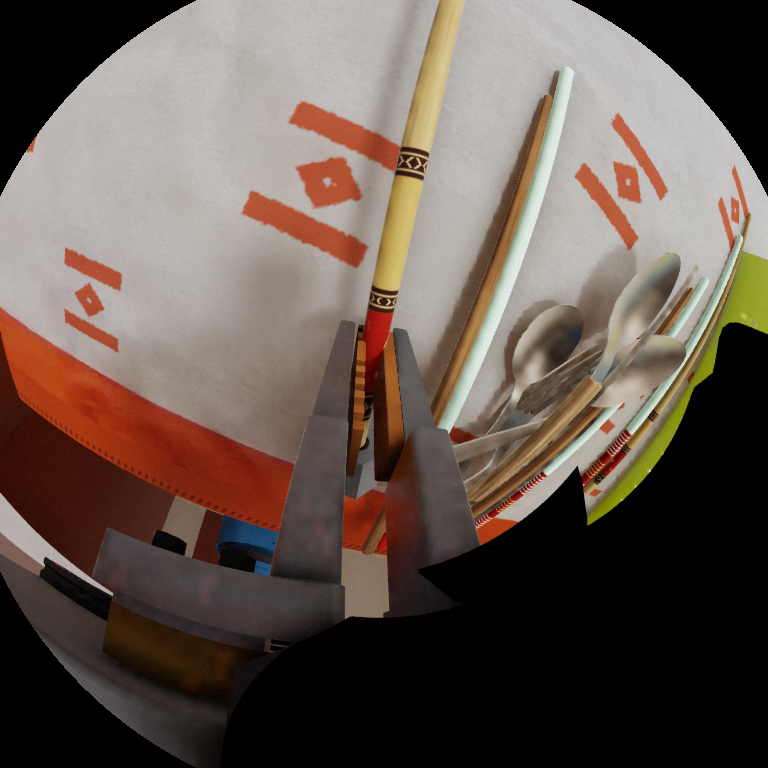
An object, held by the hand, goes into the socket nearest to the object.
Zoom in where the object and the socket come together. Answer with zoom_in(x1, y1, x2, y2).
zoom_in(310, 390, 410, 490)
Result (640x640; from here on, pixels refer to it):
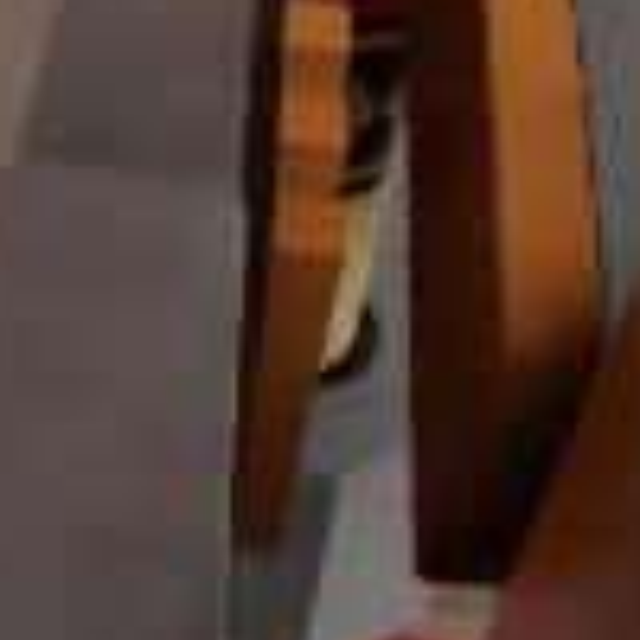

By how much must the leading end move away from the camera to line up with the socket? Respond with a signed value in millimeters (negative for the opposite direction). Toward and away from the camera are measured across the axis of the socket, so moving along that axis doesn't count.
2.8

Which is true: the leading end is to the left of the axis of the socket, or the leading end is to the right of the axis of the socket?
left

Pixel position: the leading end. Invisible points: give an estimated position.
(287, 334)

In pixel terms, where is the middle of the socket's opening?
(301, 329)

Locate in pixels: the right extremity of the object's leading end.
(352, 345)

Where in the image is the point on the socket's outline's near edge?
(291, 388)

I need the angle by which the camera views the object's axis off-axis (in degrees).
44 deg

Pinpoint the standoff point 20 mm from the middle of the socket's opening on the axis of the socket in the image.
(353, 36)

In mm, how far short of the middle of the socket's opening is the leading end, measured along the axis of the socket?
2.5 mm

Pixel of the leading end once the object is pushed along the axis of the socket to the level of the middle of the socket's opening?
(282, 365)
